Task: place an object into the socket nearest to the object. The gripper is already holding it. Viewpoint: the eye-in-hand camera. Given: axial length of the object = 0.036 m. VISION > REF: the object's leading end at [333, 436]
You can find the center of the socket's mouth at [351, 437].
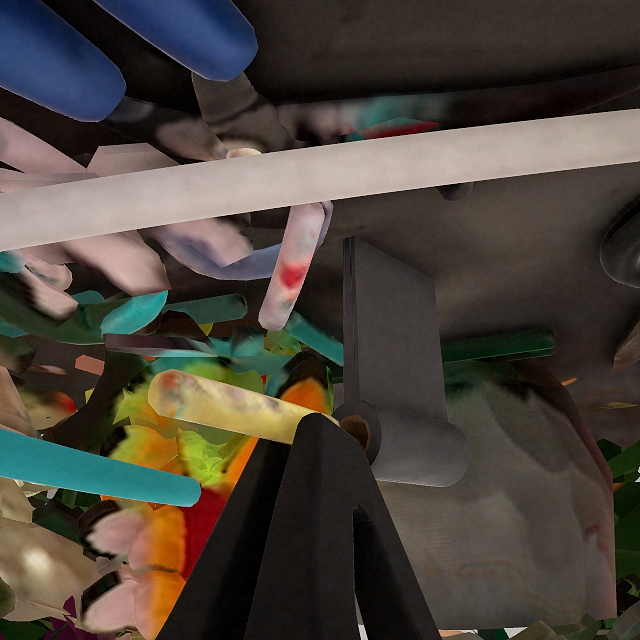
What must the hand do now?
Swing the object's tail end 3 deg down in the image, pivoting on its leading end. Move the object 1.9 mm farther from the camera. Then push it straight in.
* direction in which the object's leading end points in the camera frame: [0.67, 0.30, 0.67]
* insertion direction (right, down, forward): [0.67, 0.25, 0.70]
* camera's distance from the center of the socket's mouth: 11.5 cm
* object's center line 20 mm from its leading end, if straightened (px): [246, 420]
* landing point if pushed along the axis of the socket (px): [359, 440]
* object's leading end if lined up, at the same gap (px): [325, 433]
